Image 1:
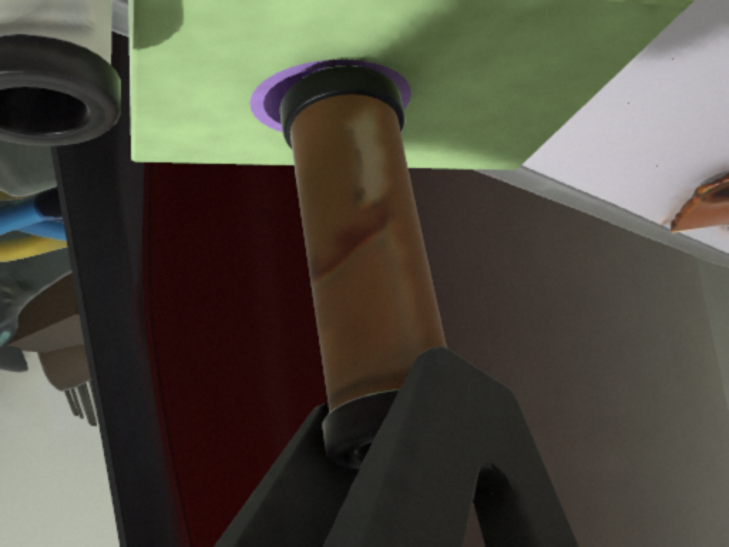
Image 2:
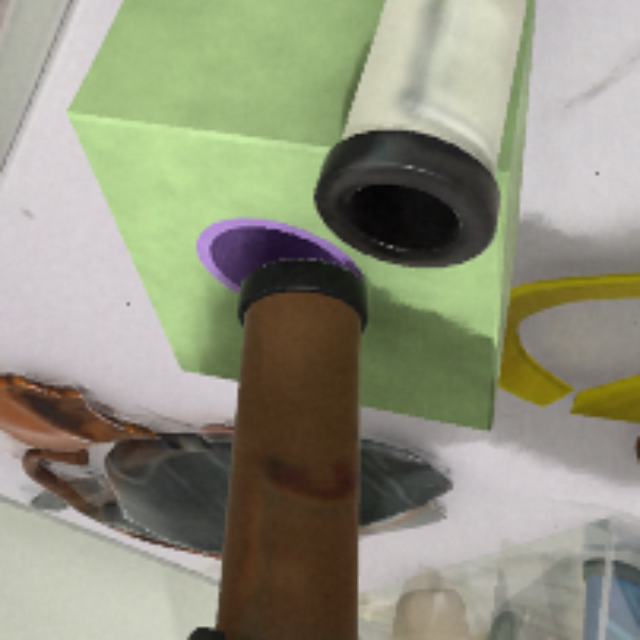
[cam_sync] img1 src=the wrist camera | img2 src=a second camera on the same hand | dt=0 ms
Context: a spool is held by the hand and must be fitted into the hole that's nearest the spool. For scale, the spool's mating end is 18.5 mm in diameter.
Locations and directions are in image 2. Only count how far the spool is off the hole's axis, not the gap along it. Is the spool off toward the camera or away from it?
toward
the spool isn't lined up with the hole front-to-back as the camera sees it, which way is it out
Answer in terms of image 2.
forward, toward the camera
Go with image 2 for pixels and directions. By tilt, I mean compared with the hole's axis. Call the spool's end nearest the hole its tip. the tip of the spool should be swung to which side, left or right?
right
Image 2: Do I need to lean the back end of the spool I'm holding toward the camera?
No.
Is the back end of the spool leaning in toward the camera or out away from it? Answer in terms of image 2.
toward
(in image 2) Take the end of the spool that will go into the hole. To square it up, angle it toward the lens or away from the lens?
Toward the lens
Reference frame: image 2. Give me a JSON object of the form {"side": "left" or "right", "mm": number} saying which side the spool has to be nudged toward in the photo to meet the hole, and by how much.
{"side": "left", "mm": 4.4}
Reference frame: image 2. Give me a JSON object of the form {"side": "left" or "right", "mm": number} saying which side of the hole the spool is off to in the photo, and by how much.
{"side": "right", "mm": 4.4}
